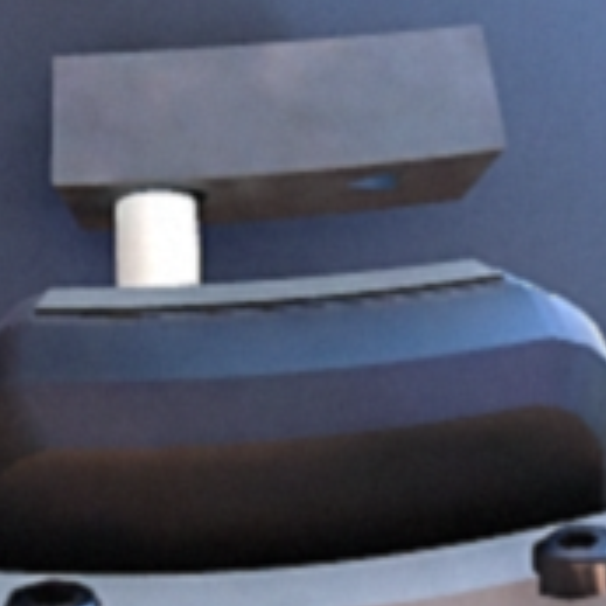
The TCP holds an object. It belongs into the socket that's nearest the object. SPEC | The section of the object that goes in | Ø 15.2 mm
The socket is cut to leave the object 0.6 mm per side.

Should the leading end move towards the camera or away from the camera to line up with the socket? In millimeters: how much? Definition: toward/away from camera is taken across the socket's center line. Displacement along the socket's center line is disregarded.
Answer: Hard to tell from this view: somewhere between 3 mm towards and 8 mm away. A closer look or another angle would help.
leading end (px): [155, 201]
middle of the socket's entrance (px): [166, 198]
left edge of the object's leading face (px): [115, 202]
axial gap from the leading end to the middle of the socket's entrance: 2 mm
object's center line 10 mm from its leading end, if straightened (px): [157, 251]
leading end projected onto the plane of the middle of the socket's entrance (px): [155, 192]
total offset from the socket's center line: 6 mm
